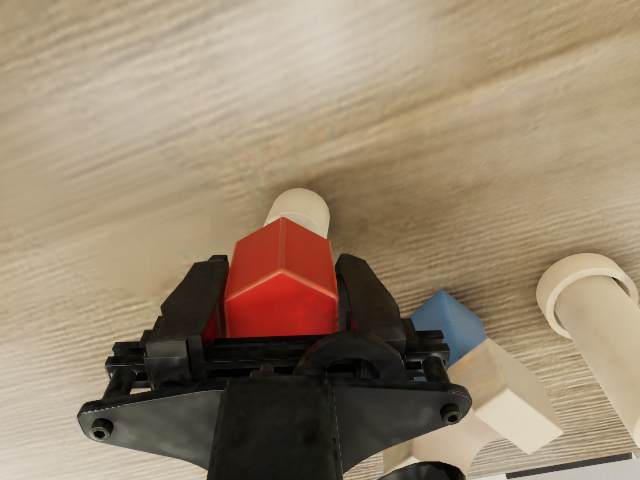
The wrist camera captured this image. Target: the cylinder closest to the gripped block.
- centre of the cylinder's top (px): [292, 243]
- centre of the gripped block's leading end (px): [283, 264]
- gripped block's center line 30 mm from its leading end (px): [283, 308]
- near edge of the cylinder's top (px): [301, 213]
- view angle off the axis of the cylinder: 28 degrees
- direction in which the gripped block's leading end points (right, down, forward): [-0.06, -0.47, 0.88]
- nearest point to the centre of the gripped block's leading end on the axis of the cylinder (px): [288, 256]
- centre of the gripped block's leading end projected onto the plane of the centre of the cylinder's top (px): [288, 250]
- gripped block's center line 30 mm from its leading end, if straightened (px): [271, 305]
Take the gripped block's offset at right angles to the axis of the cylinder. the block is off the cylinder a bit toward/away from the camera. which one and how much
away, 4.2 mm
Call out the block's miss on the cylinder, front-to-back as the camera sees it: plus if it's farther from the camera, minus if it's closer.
+4.2 mm
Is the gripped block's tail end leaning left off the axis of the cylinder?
no
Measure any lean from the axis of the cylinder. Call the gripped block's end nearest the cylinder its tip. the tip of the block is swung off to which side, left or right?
left
